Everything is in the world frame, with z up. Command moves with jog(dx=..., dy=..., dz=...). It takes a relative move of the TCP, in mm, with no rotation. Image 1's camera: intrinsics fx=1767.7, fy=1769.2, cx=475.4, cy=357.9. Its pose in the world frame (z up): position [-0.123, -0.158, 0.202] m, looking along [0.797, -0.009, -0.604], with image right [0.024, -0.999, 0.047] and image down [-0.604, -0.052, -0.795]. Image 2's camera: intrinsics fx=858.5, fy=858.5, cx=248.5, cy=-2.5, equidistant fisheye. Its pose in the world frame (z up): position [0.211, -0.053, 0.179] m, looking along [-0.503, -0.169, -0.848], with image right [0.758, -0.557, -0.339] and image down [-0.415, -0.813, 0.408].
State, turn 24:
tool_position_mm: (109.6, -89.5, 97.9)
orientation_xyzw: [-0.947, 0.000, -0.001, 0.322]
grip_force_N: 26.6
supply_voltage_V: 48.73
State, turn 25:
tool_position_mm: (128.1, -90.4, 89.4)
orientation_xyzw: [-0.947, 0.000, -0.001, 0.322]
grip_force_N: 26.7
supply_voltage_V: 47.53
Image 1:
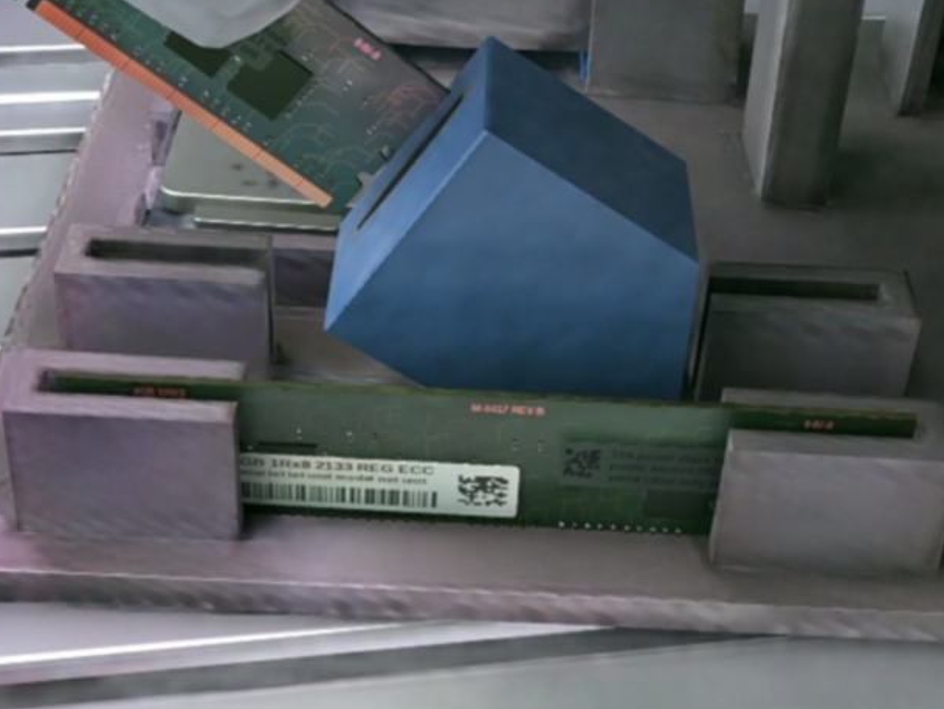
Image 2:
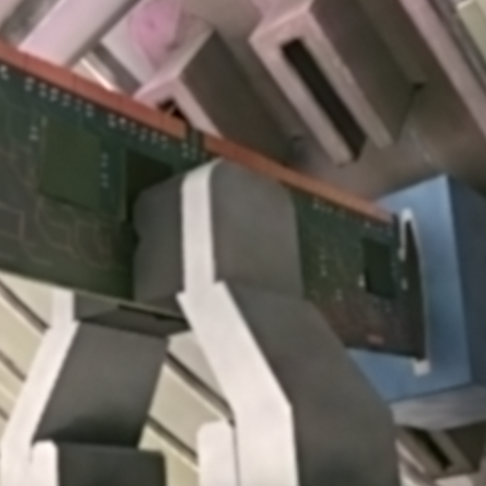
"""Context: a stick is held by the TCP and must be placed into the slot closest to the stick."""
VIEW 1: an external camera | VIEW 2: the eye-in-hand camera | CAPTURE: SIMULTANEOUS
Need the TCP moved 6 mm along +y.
jog(dx=0.0, dy=6.0, dz=0.0)
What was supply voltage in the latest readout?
47.53 V
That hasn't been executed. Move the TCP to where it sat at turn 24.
jog(dx=-18.5, dy=0.9, dz=8.5)
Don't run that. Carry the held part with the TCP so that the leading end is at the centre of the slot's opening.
jog(dx=0.0, dy=-2.8, dz=-1.7)
